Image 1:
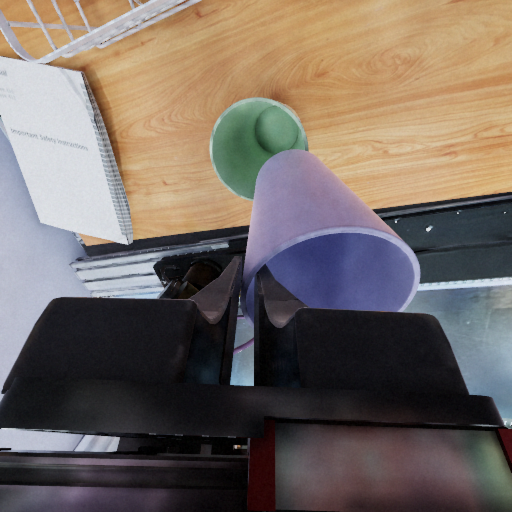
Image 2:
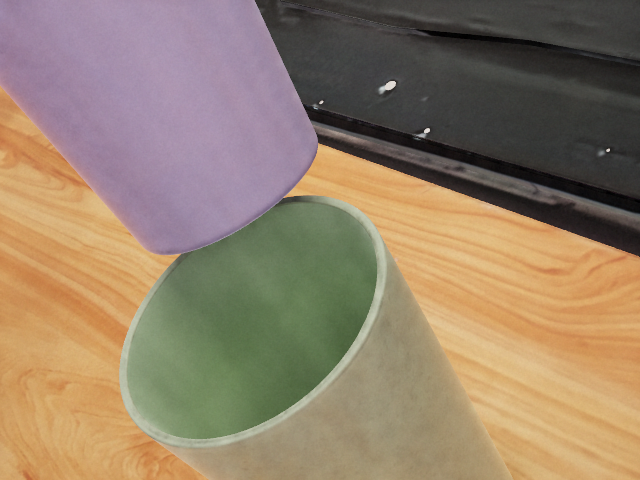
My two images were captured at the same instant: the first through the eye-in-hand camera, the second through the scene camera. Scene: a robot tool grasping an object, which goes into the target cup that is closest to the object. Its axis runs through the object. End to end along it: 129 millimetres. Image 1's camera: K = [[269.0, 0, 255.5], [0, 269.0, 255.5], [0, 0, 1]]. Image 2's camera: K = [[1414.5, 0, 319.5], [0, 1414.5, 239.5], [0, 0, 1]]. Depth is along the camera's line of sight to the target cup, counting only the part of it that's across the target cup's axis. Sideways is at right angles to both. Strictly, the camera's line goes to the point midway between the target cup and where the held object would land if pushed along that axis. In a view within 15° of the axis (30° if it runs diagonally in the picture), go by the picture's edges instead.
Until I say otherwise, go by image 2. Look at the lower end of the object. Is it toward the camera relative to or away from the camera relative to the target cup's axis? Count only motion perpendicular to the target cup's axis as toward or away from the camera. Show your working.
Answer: Image 2: leading end at [231, 193], target cup at [247, 313]
Image 1: leading end at [291, 184], target cup at [257, 155]
Let g be the gap along the axis, d the offset away from image 2's camera, and s the offset to the right in image 2
s ≈ 18.9 mm
In image 2 it looks 29.8 mm out along the axis: 0.78 g + 0.63 d - 0.02 s = 29.8
In image 1 it looks -0.6 mm out along the axis: 0.3 g - 0.58 d + 0.76 s = -0.6
Solving: g = 12.6 mm, d = 32.3 mm
Final answer: Away

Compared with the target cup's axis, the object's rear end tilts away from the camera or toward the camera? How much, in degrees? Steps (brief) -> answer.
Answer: If it were straight, the object would be seen about 55° from end-on
It's seen about 70° from end-on
Its rear end leans 70 - 55 = 15° away from the camera, so its leading end points toward the camera
Final answer: Away, 15°

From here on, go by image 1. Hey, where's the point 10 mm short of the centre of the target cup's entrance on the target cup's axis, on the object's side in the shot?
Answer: [255, 158]

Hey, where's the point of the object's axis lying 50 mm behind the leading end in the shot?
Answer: [300, 215]

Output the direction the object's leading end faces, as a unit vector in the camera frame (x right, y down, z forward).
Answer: [-0.04, -0.65, 0.76]

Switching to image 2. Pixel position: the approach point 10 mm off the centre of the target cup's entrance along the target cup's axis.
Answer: [229, 292]

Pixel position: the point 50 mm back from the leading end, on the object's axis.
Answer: [140, 53]

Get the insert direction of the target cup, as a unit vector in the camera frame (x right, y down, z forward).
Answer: [0.48, 0.62, 0.62]

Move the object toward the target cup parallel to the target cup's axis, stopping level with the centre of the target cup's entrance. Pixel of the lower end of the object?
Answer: [253, 220]

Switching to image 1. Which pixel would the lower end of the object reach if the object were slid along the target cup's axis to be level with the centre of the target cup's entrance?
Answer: [292, 179]

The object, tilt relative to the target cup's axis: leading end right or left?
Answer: Left

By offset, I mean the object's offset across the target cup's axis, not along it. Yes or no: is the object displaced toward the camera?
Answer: No

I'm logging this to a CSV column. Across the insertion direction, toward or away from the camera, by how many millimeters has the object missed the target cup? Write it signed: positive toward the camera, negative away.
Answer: -4.8
